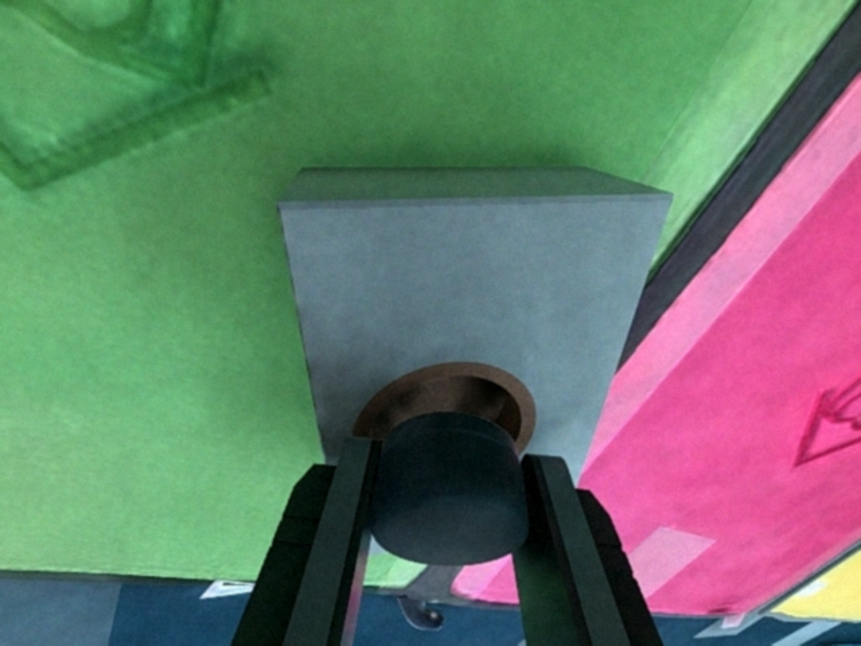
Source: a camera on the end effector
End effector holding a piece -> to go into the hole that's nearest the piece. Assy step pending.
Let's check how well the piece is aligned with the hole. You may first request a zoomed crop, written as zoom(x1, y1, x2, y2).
zoom(250, 280, 580, 610)
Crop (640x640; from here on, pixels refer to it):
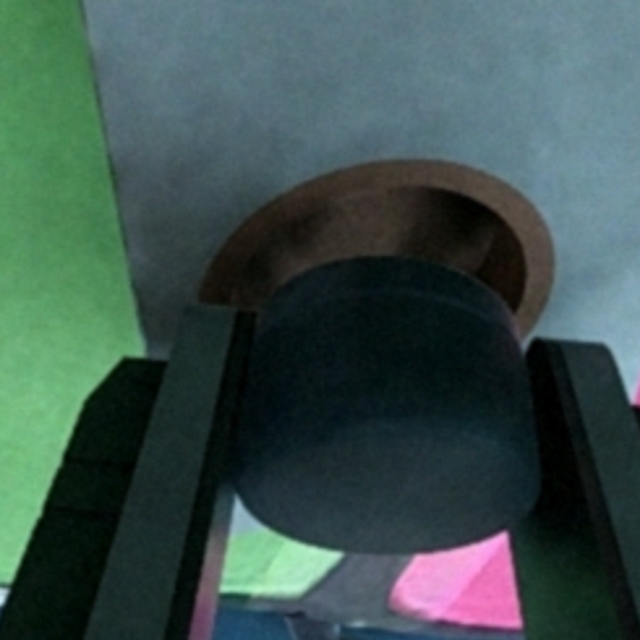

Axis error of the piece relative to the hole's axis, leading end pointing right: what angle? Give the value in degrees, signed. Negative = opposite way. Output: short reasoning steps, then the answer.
Leading end at [384, 334]
10 mm back along its center line: [386, 421]
If it were straight, that would be at [405, 413]
The difference has a component of 20.6 px left
At about 9.91 px/mm, that's 20.6 / 9.91 = 2.1 mm
Its rear end leans asin(2.1 / 10) = 12° that way, so its leading end points right
Answer: 12

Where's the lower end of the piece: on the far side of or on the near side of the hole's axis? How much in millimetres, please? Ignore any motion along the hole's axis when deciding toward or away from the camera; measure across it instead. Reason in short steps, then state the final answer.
Leading end at [384, 334], hole at [381, 305]
Gap along the axis ≈ 3.9 mm
Pushed straight in, it lands at [377, 308]
Its miss has a component of 1.7 px to the far side
Scale that way ≈ 5.89 px/mm
Offset = 1.7 / 5.89 = 0.3 mm
Answer: 0.3 mm to the far side

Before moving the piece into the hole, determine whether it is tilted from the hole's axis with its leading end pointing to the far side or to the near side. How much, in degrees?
6° to the near side

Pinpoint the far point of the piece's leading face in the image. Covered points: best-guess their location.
[404, 400]

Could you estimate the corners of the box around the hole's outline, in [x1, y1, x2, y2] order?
[229, 186, 526, 403]

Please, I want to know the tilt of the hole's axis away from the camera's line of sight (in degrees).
49

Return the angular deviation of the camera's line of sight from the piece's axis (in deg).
57
